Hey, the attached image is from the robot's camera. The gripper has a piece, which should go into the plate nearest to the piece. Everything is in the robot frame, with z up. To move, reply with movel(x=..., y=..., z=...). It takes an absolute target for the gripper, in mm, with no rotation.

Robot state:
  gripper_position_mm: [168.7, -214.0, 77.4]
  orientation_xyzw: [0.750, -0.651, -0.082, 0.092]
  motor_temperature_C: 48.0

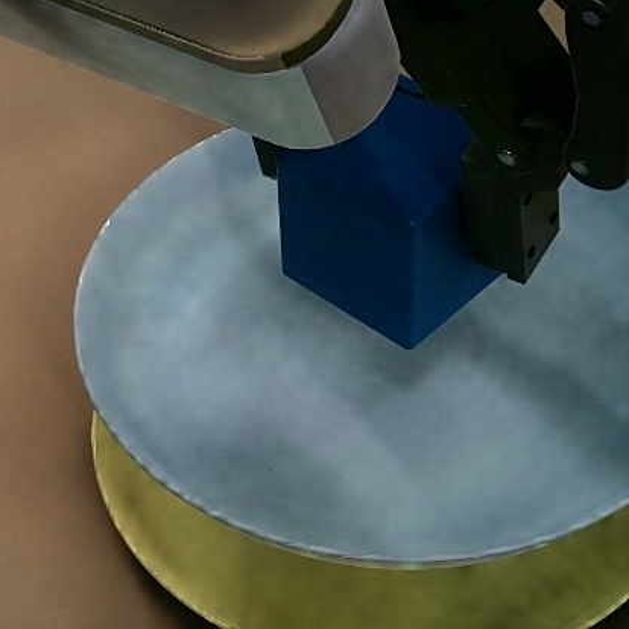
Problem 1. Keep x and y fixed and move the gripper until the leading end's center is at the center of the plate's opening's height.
movel(x=168.7, y=-214.0, z=76.0)
